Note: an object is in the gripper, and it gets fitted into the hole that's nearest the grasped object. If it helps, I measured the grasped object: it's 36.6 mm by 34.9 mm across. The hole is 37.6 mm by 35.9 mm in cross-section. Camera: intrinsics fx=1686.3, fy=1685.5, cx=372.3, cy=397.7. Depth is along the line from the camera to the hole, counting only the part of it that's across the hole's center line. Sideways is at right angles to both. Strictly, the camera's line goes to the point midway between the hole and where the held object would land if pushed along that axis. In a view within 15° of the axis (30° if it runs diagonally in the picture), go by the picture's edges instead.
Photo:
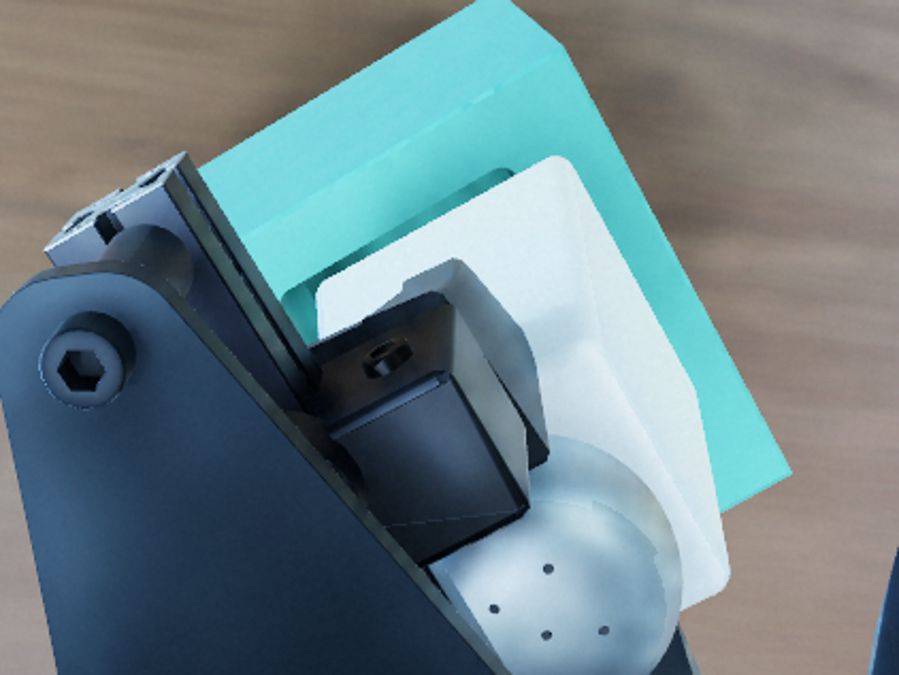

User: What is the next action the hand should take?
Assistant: Swing the object's rear end 6° right, pivoting on its leading end. Move the object 0.0059 m left and 0.0045 m to the far side. Then guide it straight in.
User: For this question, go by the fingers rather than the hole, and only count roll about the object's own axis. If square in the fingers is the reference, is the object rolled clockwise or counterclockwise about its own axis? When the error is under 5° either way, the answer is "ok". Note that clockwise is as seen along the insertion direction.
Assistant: ok
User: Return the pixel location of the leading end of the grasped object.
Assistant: (506, 342)
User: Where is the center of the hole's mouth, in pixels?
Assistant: (458, 346)
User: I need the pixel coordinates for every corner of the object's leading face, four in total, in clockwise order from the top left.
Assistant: (310, 285), (562, 146), (700, 397), (455, 521)
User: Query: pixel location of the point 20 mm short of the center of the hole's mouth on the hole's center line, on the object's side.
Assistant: (478, 397)
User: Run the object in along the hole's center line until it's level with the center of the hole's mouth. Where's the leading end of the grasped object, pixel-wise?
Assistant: (487, 299)
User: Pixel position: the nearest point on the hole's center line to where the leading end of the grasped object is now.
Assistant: (476, 391)
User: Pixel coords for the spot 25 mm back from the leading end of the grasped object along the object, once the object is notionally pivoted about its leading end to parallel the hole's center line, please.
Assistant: (541, 414)
